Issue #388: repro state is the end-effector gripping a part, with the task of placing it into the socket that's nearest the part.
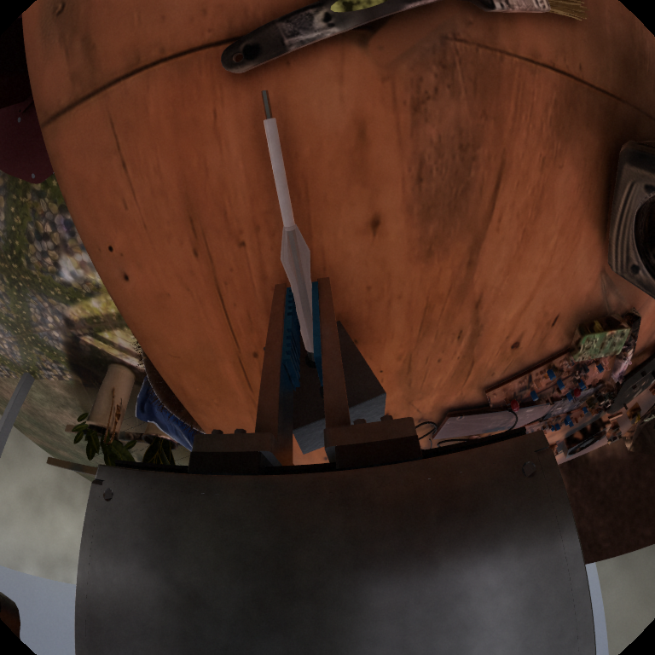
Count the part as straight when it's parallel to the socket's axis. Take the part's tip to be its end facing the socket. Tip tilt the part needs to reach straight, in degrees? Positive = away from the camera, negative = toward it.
+6°
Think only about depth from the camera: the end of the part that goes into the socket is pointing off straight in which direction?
Toward the camera
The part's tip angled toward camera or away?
toward
